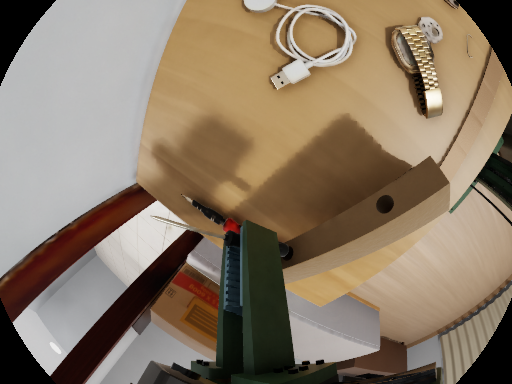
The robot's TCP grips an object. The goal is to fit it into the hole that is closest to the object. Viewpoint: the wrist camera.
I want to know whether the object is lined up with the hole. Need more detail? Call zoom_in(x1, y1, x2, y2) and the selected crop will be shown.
zoom_in(250, 200, 350, 300)
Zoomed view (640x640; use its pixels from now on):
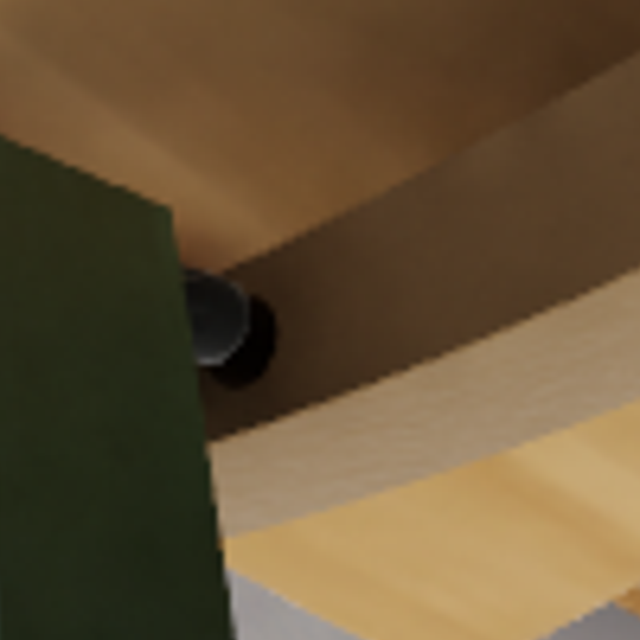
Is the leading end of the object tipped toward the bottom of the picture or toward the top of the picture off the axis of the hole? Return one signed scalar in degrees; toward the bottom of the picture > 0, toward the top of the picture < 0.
-5
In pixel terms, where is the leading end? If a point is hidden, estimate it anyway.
[223, 321]
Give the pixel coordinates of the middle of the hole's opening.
[240, 342]
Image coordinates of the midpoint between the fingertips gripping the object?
[1, 231]
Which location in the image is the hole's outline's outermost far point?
[208, 331]
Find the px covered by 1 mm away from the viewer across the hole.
6.2
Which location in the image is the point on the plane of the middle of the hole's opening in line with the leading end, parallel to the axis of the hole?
[243, 327]
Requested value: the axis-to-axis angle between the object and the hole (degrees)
6
